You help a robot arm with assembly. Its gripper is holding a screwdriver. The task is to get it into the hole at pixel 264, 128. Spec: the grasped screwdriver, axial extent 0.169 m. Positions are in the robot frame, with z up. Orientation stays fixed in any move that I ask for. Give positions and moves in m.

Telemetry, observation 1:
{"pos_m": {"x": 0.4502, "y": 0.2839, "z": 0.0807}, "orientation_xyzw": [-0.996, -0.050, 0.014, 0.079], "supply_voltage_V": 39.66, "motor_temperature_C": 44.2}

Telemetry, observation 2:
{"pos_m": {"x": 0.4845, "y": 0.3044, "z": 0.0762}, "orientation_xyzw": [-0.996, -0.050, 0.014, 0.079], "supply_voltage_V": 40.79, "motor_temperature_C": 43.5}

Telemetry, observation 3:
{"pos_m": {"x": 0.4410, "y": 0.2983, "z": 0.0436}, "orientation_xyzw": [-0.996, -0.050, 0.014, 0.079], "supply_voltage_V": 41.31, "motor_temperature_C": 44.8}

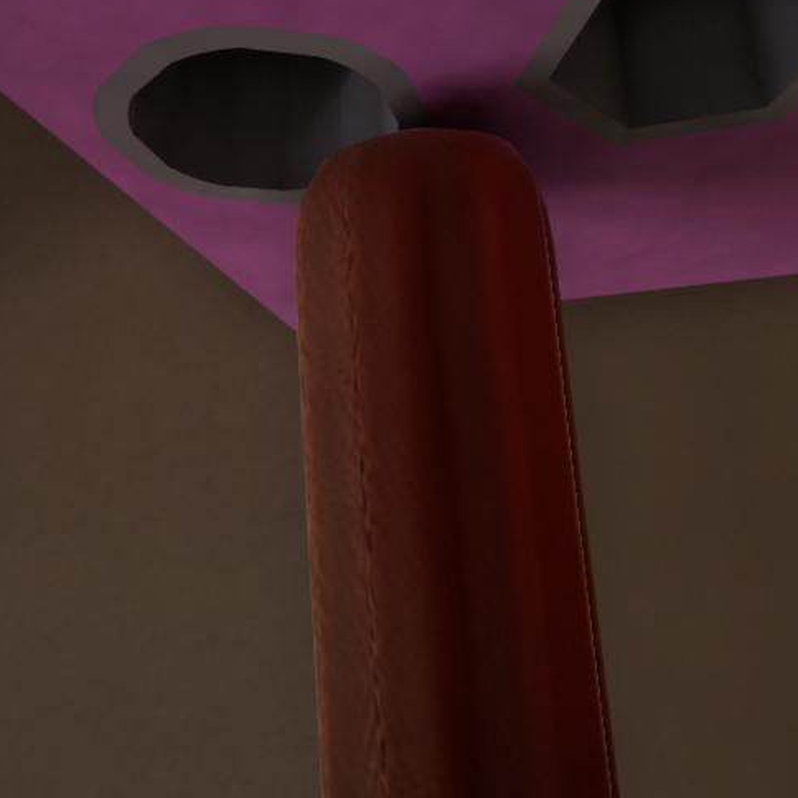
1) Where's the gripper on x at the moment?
0.4410 m

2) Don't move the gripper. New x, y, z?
{"x": 0.4410, "y": 0.2983, "z": 0.0436}

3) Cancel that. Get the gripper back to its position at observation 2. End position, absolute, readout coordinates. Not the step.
{"x": 0.4845, "y": 0.3044, "z": 0.0762}
